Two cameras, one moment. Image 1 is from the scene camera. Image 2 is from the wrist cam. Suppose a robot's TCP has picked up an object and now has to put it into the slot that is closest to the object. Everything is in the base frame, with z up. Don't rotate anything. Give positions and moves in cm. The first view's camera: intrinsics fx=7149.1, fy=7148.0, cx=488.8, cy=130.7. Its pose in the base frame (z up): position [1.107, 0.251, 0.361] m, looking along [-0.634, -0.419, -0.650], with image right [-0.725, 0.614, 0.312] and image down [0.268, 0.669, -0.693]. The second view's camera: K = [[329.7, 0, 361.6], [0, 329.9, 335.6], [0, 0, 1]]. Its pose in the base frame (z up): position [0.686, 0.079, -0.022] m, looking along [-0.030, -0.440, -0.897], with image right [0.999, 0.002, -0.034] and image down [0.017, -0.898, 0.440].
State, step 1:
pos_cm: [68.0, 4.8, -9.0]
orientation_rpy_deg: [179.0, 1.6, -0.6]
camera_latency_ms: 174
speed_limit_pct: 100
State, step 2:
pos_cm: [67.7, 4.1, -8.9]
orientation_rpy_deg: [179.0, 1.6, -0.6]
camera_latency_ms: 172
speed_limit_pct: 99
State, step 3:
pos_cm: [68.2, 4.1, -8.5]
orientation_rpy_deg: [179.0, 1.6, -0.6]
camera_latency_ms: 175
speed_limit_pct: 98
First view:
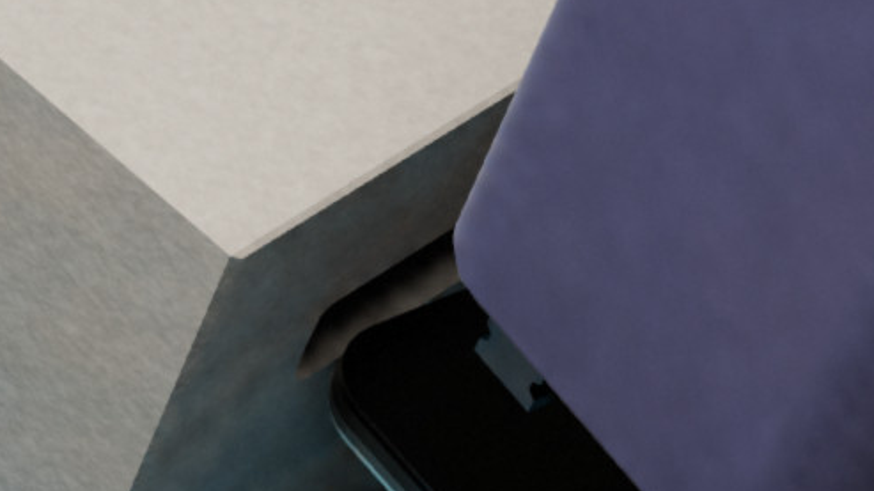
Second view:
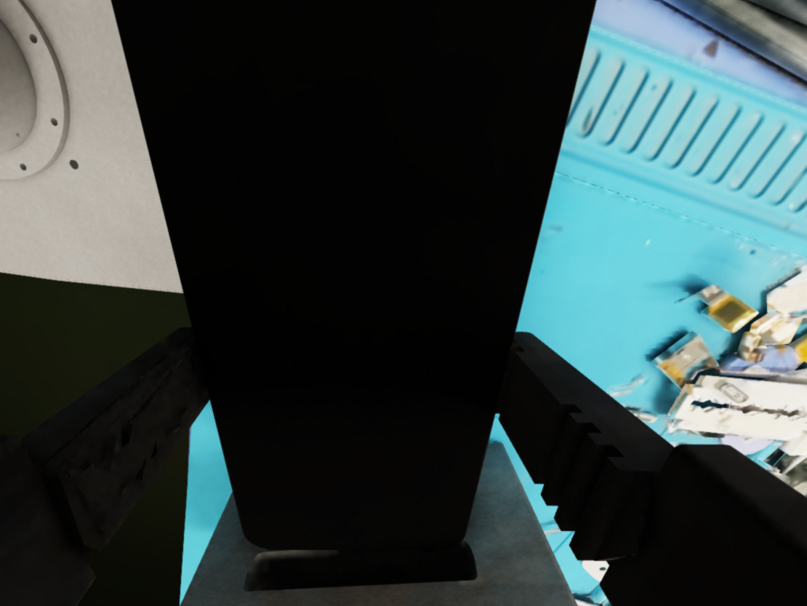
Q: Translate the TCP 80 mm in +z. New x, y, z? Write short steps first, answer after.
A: Now at [68.2, 4.1, -8.5]
Move by [0.0, 0.0, 8.0]
x: 68.2 + 0.0 = 68.2
y: 4.1 + 0.0 = 4.1
z: -8.5 + 8.0 = -0.5
Answer: [68.2, 4.1, -0.5]

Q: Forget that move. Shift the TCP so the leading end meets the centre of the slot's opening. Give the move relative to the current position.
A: [0.1, -0.4, 0.4]
